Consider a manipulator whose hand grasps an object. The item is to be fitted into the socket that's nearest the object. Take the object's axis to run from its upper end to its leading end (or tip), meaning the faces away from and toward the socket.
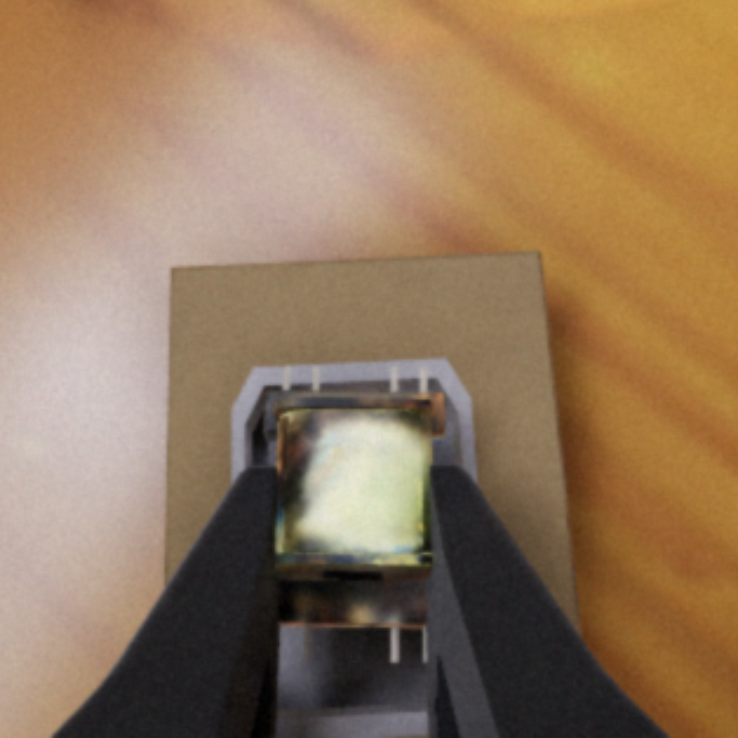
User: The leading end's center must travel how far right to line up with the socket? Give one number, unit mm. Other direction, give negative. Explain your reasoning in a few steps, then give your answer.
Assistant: Leading end at (353, 509), socket at (356, 539)
Gap along the axis ≈ 9.2 mm
Pushed straight in, it lands at (354, 514)
Its miss has a component of 2.9 px left
Scale that way ≈ 10.02 px/mm
Offset = 2.9 / 10.02 = 0.3 mm
So: 0.3
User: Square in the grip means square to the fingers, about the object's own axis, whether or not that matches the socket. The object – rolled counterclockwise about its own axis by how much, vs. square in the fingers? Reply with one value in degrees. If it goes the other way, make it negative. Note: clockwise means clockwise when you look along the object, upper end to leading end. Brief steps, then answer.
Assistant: Across its leading end, its midline runs from (262, 508) to (444, 510)
Square in the fingers, that would run from (262, 509) to (444, 508)
So it's rolled about 1° clockwise
So: -1
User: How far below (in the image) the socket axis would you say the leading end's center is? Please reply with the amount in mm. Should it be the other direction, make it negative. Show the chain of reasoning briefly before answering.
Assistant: Leading end at (353, 509), socket at (356, 539)
Gap along the axis ≈ 9.2 mm
Pushed straight in, it lands at (354, 514)
Its miss has a component of 25.4 px up in the image
Scale that way ≈ 10.76 px/mm
Offset = 25.4 / 10.76 = 2.4 mm
So: -2.4
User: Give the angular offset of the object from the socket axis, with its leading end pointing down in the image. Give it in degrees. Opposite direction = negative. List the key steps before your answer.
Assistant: Leading end at (353, 509)
10 mm back along its center line: (353, 488)
If it were straight, that would be at (352, 502)
The difference has a component of 14.5 px up in the image
At about 12.42 px/mm, that's 14.5 / 12.42 = 1.2 mm
Its upper end leans asin(1.2 / 10) = 7° that way, so its leading end points down in the image
So: 7
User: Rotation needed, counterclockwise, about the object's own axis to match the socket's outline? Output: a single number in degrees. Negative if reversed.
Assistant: 3
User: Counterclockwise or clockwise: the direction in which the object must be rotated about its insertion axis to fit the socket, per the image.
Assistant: counterclockwise
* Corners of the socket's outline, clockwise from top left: (244, 386), (456, 376), (480, 708), (246, 721)
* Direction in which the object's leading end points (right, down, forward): [-0.01, 0.51, 0.86]
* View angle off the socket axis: 2 degrees
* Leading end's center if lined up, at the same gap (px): (356, 536)
